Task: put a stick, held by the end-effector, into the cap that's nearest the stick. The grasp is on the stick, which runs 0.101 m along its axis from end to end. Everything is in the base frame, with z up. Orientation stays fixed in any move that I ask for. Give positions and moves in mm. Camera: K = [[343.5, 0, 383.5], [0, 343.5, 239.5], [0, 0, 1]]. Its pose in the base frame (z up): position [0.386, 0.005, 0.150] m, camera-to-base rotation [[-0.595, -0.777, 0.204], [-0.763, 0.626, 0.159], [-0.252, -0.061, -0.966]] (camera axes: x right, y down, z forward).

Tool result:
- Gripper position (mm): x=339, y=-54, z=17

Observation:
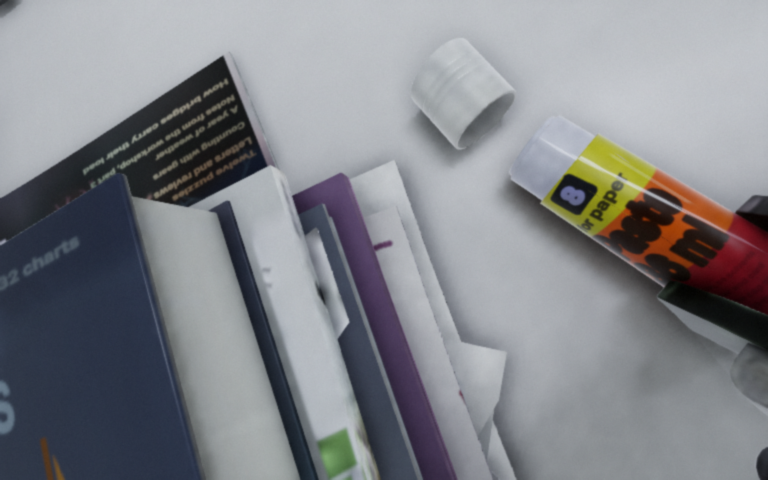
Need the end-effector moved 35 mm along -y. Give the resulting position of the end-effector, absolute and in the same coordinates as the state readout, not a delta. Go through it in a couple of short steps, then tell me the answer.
Now at x=339, y=-54, z=17
Move by x=0, y=-35, z=0
x: 339 + 0 = 339
y: -54 - 35 = -89
z: 17 + 0 = 17
Final answer: x=339, y=-89, z=17
